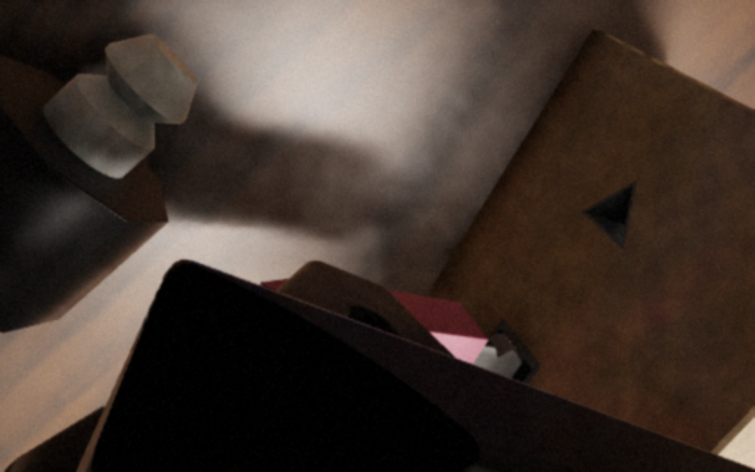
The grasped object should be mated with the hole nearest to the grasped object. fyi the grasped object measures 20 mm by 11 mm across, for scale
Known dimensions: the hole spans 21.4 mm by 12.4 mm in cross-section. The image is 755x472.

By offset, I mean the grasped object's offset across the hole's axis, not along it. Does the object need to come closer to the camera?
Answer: No.

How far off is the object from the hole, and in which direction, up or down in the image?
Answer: 4 mm up

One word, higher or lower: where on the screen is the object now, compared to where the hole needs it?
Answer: higher

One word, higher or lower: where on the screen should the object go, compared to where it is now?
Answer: lower
